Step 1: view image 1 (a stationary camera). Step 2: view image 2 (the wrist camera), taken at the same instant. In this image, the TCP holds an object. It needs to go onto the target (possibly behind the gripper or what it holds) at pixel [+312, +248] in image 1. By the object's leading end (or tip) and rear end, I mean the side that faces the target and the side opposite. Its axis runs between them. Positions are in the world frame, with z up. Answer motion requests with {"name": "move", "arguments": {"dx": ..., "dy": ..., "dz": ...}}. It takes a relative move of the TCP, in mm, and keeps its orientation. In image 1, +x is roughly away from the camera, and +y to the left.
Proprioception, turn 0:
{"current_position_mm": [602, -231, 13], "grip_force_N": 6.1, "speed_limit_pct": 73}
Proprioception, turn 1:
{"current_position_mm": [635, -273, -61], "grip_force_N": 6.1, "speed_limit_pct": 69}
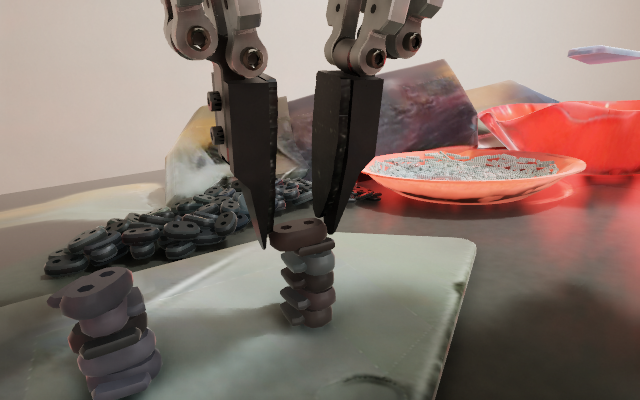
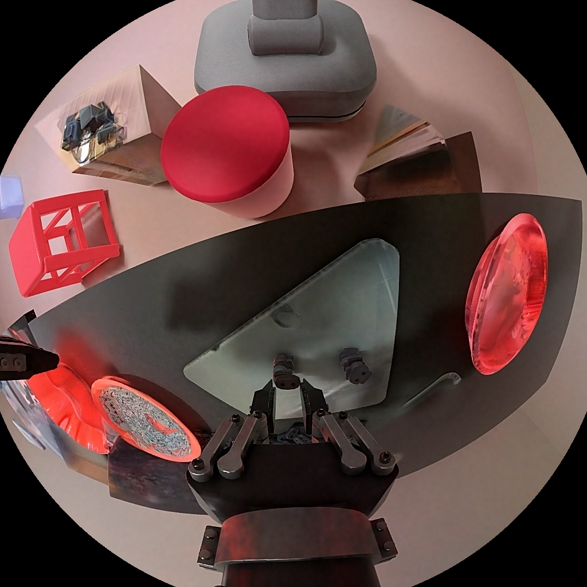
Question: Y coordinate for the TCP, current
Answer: -273 mm

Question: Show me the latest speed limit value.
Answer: 69%

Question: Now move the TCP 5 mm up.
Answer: {"name": "move", "arguments": {"dx": 0, "dy": 0, "dz": 5}}
